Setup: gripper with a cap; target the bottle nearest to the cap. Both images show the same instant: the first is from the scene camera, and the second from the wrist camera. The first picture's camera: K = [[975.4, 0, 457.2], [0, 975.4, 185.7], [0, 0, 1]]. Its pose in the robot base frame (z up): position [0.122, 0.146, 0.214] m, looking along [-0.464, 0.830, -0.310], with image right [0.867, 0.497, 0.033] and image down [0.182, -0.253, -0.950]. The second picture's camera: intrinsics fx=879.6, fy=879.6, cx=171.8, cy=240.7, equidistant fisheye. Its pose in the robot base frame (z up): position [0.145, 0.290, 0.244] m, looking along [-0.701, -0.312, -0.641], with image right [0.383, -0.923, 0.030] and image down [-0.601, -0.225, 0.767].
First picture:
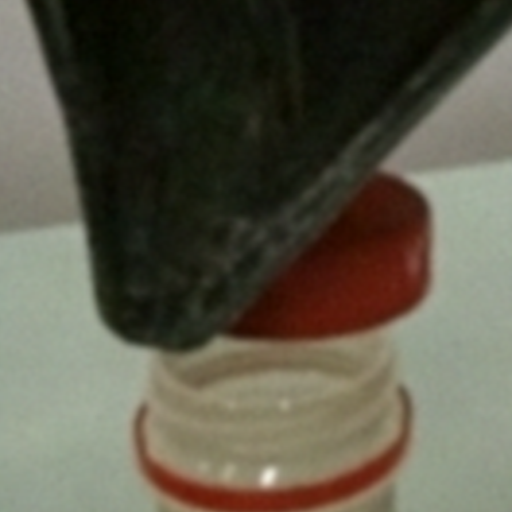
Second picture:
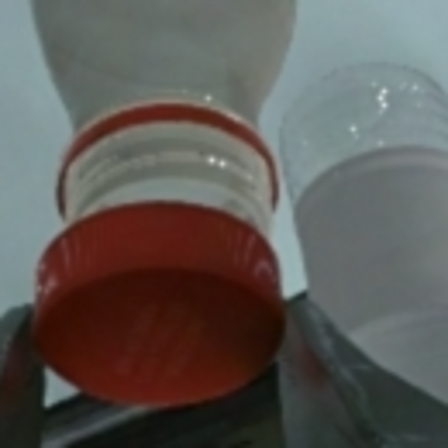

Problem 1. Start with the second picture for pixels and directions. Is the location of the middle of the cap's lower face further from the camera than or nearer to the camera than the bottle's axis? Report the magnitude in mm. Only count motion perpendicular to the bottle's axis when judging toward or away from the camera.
Nearer, 2 mm

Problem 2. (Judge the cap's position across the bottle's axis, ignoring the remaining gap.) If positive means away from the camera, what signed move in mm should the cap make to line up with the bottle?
+2 mm
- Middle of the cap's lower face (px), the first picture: (291, 277)
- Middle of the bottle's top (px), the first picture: (274, 343)
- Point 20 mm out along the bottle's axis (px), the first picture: (270, 211)
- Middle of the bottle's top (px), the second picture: (169, 247)
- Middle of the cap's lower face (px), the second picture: (158, 284)
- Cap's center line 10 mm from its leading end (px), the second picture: (159, 335)
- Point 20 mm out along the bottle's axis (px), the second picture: (173, 345)
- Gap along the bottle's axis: 10 mm
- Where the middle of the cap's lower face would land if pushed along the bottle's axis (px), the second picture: (157, 239)
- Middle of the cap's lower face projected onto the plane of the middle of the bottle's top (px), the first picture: (293, 338)
